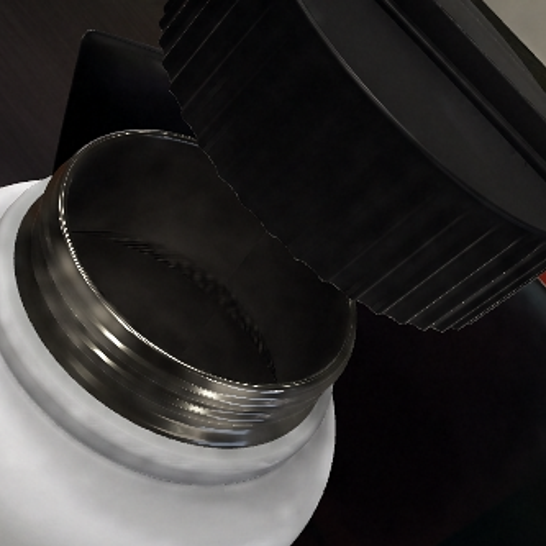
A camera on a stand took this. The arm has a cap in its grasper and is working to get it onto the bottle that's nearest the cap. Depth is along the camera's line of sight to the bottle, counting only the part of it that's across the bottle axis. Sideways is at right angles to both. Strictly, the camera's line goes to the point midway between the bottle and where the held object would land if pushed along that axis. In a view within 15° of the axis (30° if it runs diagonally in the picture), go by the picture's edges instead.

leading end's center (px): (337, 151)
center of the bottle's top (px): (218, 249)
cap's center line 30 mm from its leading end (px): (478, 16)
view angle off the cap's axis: 66°
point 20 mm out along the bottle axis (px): (278, 169)
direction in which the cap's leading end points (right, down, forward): [-0.65, 0.56, 0.52]
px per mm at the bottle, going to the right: 5.9
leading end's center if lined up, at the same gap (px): (301, 138)
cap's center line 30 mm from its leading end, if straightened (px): (454, 2)
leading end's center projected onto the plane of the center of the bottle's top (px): (252, 259)

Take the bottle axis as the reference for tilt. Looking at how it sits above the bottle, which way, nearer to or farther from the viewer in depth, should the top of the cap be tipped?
Toward the viewer

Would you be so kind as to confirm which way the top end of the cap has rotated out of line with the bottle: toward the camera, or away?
Away

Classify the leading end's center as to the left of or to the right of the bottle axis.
right

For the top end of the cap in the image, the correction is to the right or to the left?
left

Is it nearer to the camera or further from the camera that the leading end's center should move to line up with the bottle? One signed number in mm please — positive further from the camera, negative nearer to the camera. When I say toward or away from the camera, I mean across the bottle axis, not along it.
-3.7

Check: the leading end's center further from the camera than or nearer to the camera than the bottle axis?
further
